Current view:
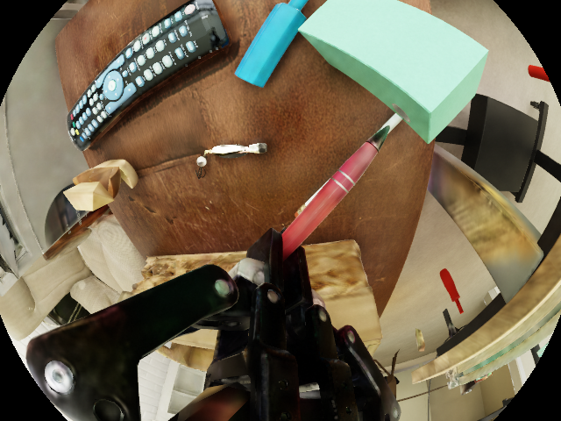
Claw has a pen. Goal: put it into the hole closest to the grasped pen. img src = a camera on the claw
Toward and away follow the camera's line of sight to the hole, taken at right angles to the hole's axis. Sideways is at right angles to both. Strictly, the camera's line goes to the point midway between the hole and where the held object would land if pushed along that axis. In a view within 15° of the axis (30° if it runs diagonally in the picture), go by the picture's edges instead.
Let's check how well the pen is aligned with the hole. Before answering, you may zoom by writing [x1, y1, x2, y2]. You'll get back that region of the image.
[340, 80, 440, 180]
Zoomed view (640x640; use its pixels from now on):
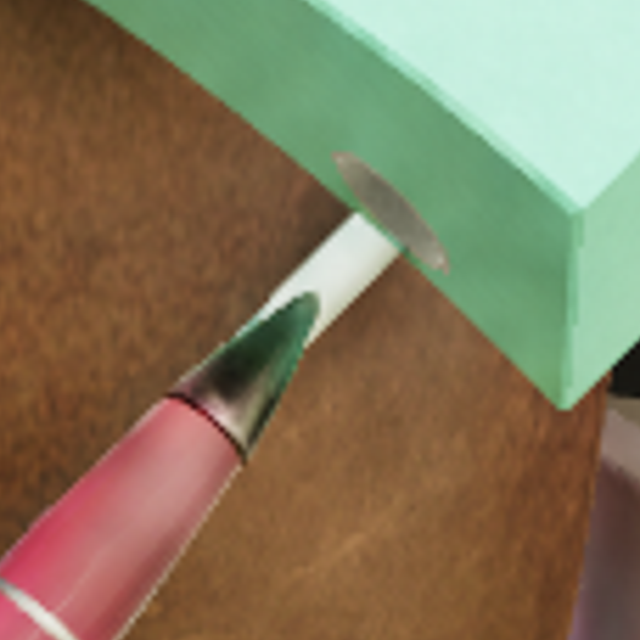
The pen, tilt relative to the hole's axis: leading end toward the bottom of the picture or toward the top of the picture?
up
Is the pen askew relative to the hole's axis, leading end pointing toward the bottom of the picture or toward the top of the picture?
up
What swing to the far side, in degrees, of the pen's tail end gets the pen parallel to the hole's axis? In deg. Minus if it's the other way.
18
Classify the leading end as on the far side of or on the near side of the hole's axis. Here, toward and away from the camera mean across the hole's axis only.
near side
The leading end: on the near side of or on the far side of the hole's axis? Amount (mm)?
near side, 4.7 mm
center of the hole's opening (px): (391,210)
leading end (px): (320,288)
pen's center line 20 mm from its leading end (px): (177,462)
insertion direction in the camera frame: [0.62, -0.61, -0.49]
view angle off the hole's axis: 76°
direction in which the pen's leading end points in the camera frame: [0.64, -0.74, -0.20]
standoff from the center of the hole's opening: 10.4 mm
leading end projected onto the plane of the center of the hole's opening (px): (404,205)
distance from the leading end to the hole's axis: 4.7 mm
